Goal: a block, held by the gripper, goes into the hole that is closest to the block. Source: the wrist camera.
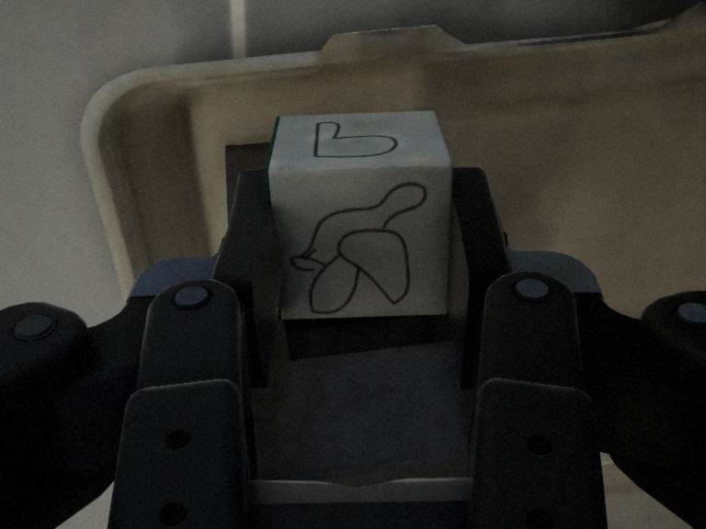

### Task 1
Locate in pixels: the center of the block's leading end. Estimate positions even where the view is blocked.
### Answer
(360, 278)
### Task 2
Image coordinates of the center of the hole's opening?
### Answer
(361, 302)
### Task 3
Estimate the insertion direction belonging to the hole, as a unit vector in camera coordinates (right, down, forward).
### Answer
[0.03, 0.82, 0.57]
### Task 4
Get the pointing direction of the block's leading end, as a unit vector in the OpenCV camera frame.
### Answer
[0.04, 0.87, 0.49]
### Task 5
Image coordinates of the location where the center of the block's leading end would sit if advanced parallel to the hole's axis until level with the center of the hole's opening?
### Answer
(361, 303)
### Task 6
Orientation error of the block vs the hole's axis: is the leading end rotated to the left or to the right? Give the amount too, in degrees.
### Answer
1° right
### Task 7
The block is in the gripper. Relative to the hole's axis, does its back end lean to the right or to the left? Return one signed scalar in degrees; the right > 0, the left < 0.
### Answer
-1
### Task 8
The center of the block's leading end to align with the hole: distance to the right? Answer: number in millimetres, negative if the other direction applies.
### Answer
0
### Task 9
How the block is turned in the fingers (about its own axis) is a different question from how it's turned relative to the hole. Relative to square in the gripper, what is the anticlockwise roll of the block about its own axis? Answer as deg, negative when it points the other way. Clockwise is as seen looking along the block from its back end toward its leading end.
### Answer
1
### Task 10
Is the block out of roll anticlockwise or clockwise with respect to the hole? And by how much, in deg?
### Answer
9° clockwise
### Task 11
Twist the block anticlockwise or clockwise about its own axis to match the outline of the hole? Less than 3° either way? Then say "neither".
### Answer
anticlockwise
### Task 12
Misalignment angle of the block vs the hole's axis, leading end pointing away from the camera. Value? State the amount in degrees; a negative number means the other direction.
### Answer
-6
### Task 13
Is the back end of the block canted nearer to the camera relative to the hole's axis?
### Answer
no
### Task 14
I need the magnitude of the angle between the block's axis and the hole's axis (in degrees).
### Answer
6
